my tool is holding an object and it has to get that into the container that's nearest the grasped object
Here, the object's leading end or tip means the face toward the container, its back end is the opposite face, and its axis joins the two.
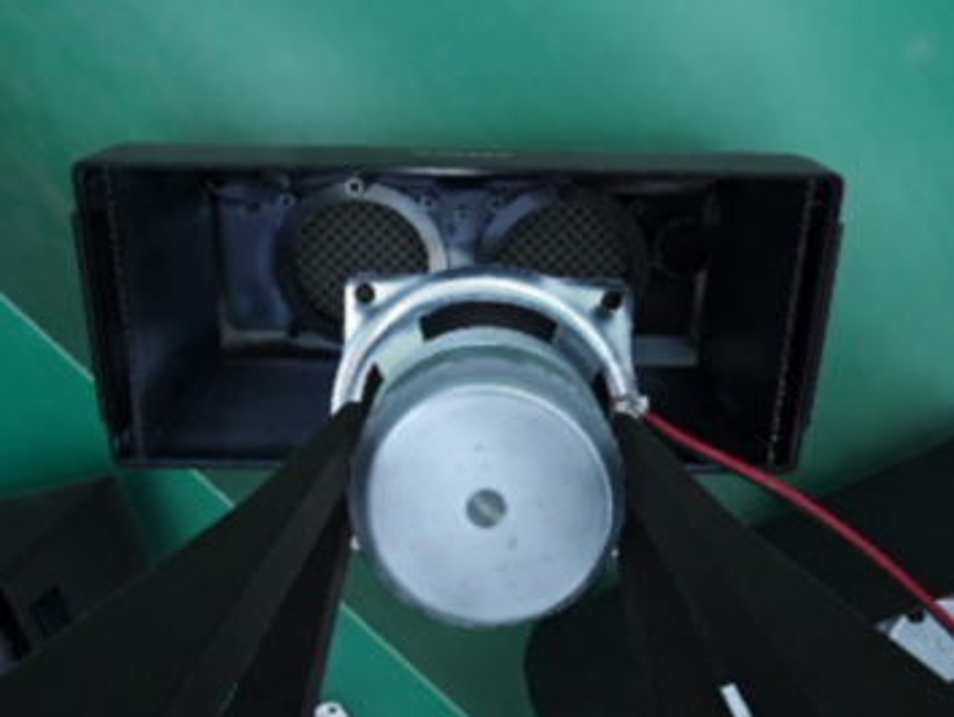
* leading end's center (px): [484, 410]
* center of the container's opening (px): [458, 328]
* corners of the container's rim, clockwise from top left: [103, 162], [811, 174], [766, 473], [141, 467]
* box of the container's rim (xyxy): [103, 162, 811, 473]
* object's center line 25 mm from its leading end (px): [486, 472]
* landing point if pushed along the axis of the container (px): [481, 332]
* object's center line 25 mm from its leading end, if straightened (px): [488, 491]
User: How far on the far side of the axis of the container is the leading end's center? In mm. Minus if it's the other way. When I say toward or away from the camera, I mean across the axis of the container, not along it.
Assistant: 1.2
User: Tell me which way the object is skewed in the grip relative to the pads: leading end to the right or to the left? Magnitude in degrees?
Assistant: 0°
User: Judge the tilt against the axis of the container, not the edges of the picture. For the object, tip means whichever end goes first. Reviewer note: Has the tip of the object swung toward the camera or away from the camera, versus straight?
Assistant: The tip has swung 9° away from the camera.
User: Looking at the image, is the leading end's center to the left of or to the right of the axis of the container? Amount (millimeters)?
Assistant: 6.7 mm right
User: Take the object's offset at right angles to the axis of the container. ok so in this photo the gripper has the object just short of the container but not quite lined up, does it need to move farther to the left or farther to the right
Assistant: farther to the left
